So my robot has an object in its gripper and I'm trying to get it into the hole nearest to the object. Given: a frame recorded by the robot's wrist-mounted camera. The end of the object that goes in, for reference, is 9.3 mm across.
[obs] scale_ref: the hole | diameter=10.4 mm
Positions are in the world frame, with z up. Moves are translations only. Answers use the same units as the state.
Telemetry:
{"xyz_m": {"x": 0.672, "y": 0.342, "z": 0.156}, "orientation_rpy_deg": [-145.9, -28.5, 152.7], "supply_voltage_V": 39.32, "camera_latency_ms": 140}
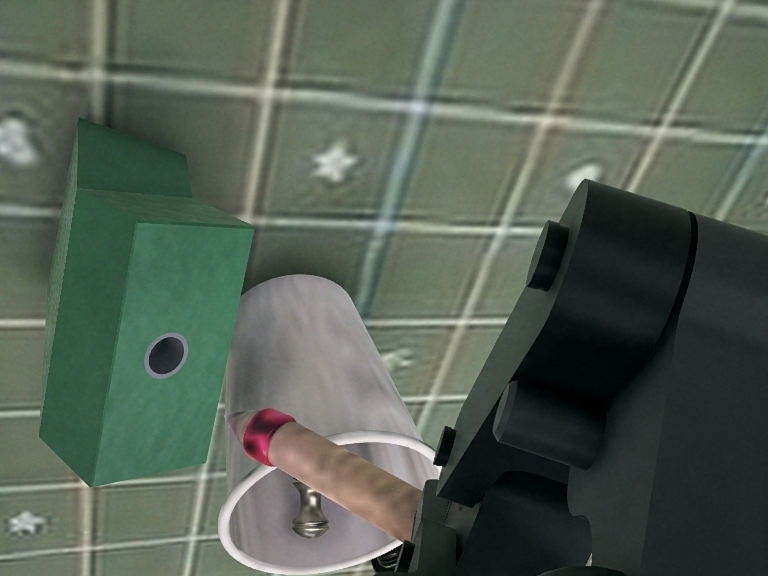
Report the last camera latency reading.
140 ms
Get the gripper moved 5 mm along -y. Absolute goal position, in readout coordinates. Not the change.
{"x": 0.672, "y": 0.337, "z": 0.156}
